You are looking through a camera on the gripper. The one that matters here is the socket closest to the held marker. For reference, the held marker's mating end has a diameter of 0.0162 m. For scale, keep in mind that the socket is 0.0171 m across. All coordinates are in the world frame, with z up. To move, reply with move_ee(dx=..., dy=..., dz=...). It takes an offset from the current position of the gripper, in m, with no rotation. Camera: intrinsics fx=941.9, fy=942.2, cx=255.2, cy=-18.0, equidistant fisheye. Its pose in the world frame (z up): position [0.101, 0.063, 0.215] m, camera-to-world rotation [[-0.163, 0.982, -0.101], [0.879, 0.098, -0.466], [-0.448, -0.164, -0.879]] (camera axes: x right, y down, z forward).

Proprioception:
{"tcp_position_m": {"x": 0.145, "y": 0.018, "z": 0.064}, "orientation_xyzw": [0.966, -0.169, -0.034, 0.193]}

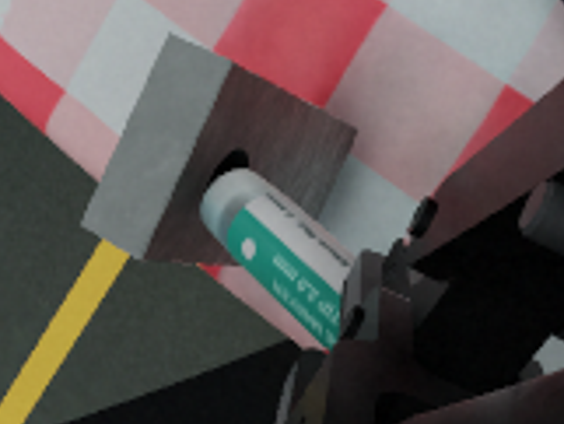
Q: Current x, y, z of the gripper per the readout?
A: {"x": 0.145, "y": 0.018, "z": 0.064}
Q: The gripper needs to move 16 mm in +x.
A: move_ee(dx=0.016, dy=0.000, dz=0.000)
